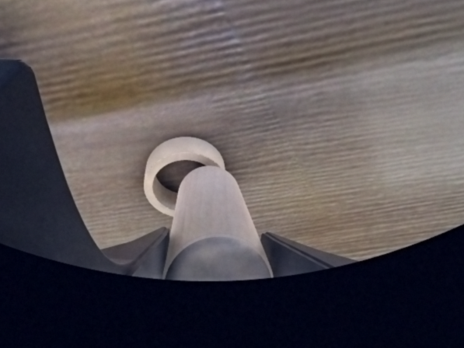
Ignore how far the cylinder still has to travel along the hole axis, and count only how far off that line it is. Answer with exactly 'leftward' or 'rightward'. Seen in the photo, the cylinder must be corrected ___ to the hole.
leftward
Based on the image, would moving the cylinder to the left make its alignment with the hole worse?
No
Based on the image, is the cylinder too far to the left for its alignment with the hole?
No
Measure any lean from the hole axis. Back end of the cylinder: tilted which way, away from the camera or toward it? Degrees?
Toward the camera, 24.0°
